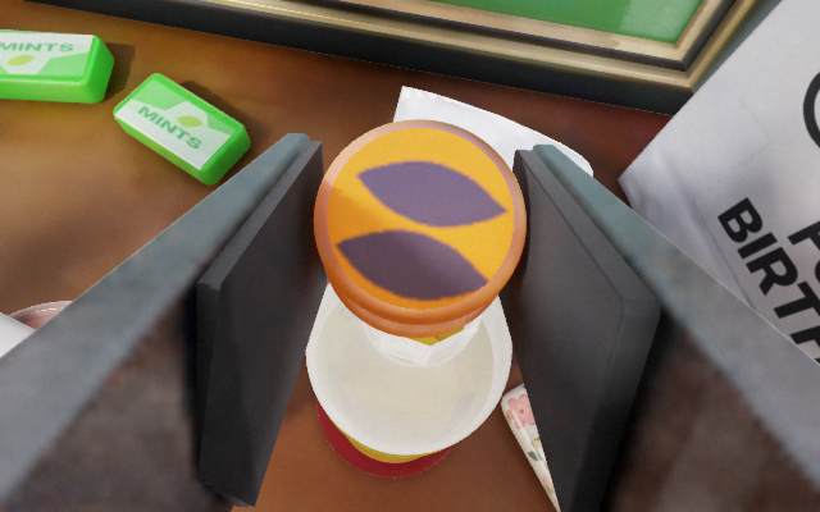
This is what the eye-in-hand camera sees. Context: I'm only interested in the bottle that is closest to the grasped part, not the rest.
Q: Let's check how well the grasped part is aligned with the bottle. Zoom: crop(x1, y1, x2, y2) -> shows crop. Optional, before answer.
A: crop(220, 80, 540, 400)
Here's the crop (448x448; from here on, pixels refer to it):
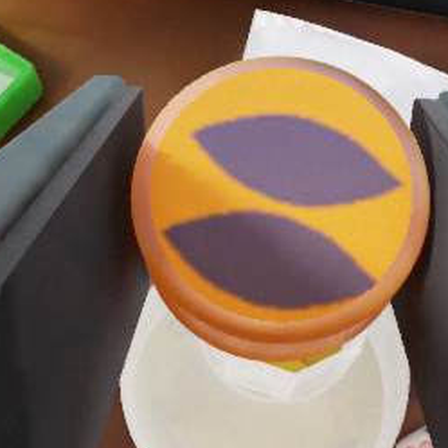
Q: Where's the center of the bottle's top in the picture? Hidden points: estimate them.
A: (288, 289)
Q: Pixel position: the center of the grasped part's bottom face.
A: (275, 231)
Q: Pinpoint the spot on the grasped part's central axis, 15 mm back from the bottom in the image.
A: (279, 202)
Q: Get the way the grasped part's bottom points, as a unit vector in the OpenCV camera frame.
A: [-0.02, 0.19, 0.98]
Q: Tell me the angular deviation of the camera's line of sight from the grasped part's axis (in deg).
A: 12°
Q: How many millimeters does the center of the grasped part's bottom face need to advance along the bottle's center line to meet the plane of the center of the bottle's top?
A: 17.2 mm
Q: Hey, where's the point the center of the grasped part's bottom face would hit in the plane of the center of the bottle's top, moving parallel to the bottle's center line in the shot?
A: (267, 273)
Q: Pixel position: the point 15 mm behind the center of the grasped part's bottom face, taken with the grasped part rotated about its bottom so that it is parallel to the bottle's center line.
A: (285, 180)
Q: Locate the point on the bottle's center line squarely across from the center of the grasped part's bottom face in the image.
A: (300, 250)
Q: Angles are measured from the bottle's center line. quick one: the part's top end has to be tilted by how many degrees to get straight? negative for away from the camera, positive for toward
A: -10°
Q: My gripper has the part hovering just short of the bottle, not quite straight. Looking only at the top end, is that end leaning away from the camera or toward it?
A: Toward the camera.
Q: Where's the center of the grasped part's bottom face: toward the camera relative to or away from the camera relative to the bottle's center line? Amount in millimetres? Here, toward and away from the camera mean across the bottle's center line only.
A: away, 1.7 mm
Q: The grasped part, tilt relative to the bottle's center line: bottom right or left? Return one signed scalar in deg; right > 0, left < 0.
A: 0
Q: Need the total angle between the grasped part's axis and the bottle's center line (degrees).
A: 10°
